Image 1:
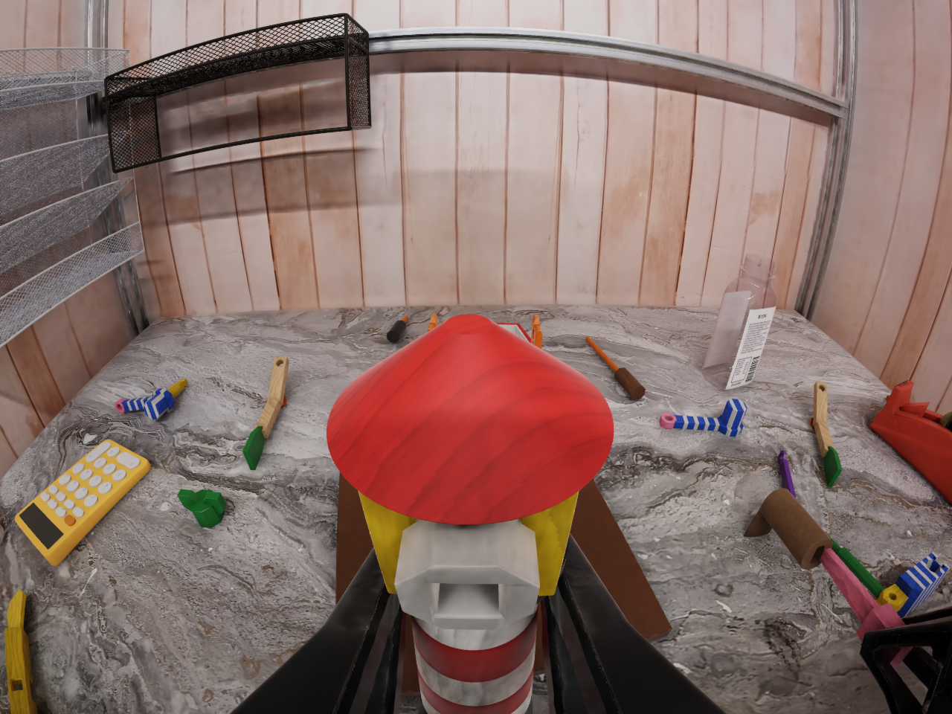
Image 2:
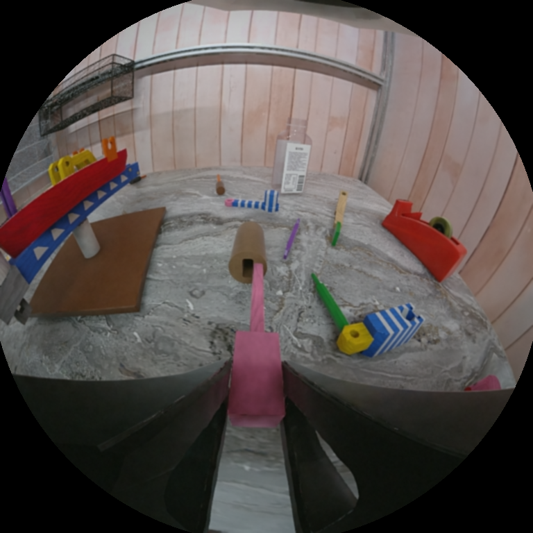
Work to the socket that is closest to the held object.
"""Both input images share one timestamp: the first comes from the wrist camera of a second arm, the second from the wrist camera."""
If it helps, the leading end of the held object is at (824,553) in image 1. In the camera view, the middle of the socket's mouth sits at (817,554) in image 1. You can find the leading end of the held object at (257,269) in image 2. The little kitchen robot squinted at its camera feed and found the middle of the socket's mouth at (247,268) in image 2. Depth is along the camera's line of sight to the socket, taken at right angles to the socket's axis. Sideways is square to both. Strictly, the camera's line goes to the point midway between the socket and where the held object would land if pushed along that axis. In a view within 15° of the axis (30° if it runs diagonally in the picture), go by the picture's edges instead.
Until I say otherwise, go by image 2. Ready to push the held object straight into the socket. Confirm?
No. Turn the held object 2 deg counterclockwise, as seen from its back end. Shift the held object 6.7 mm left. Then guide it straight in.
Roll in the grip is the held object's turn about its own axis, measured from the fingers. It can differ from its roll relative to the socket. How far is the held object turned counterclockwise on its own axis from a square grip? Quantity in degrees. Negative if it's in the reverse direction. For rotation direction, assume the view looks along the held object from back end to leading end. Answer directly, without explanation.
0
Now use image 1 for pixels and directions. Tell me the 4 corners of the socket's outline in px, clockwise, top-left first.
(817,547), (825,545), (817,562), (809,564)
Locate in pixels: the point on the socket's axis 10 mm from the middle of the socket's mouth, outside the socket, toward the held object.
(825,564)
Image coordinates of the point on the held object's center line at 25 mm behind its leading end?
(844,578)
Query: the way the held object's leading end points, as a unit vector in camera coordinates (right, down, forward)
[0.06, -0.30, 0.95]
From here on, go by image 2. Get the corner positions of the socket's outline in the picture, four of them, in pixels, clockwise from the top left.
(242,258), (253,259), (253,277), (242,277)
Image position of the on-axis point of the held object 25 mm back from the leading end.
(257,293)
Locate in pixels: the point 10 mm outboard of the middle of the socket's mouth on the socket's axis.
(247,277)
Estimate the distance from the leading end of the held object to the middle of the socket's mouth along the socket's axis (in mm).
0.3
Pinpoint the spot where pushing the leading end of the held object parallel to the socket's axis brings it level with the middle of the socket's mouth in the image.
(257,269)
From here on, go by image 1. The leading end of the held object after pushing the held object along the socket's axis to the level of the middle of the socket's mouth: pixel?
(824,553)
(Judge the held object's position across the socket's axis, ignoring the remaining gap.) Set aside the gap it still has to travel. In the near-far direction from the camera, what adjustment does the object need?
Move it nearer the camera.
